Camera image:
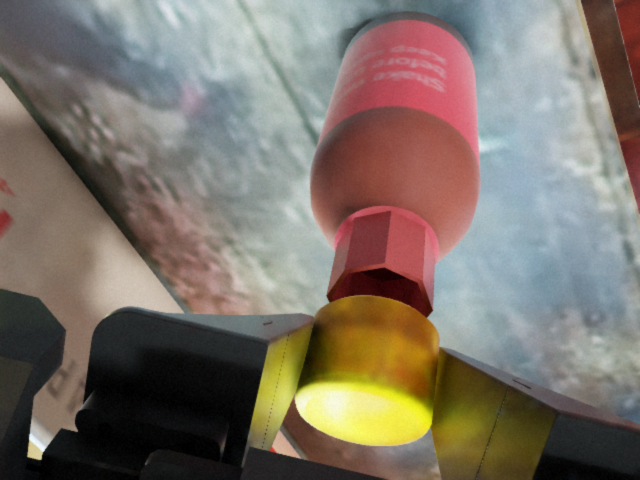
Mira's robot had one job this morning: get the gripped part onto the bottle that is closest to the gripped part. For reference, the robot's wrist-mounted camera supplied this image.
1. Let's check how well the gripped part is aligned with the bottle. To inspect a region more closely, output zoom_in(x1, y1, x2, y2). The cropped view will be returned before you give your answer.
zoom_in(290, 200, 530, 440)
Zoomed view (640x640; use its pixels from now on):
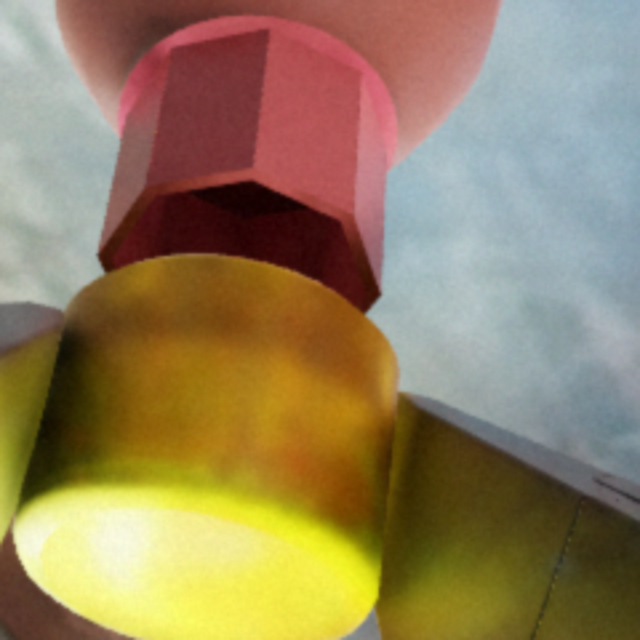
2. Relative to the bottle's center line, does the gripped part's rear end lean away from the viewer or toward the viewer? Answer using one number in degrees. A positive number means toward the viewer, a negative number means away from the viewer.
-12
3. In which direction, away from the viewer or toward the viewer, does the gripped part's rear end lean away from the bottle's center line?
away
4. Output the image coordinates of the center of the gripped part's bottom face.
(230, 342)
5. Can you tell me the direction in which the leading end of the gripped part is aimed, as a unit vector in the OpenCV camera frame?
[0.19, -0.76, 0.62]
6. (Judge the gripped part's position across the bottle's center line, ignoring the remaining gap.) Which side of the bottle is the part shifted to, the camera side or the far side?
The far side, 4.2 mm.
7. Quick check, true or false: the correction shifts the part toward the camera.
True
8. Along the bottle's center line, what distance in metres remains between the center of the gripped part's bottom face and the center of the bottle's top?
0.0053 m
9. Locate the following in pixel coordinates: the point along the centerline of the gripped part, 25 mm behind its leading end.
(192, 569)
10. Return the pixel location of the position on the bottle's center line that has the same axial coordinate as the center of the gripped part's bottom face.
(233, 312)
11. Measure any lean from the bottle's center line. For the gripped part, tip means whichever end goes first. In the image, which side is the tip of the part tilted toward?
Right
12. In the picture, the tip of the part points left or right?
right
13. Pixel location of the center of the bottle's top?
(238, 275)
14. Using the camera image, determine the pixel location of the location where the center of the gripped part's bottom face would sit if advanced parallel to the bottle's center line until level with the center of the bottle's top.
(234, 305)
